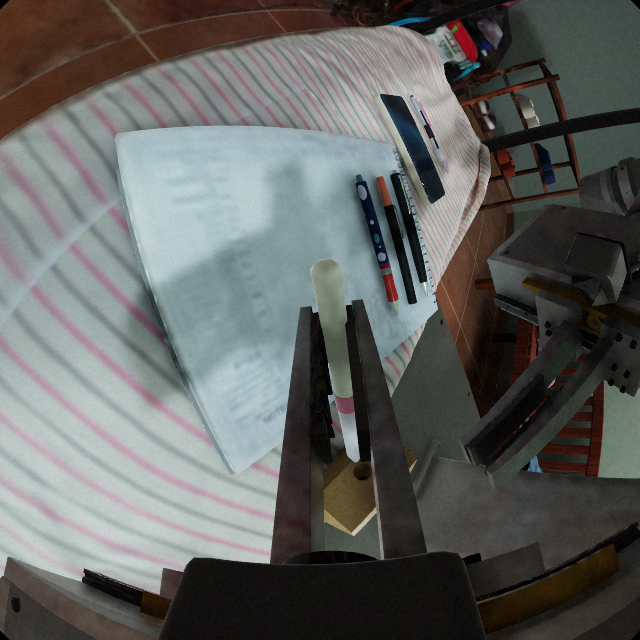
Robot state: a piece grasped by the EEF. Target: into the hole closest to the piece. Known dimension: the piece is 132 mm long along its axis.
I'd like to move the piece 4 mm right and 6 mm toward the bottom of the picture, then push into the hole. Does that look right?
Not yet. Tilt the piece's rear end 6.6 degrees toward the bottom of the picture, pivoting on its leading end. Then make that move, and slide it straight in.
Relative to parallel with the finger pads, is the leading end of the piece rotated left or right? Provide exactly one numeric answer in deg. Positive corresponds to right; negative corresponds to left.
0.1
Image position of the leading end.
(355, 460)
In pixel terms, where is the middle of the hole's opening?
(362, 472)
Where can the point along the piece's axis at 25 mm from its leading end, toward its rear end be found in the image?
(353, 442)
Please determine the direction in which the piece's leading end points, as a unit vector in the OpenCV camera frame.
[0.15, 0.75, 0.65]
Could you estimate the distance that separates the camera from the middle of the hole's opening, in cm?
19.6 cm
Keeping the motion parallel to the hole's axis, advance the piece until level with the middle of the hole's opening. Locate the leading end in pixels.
(356, 463)
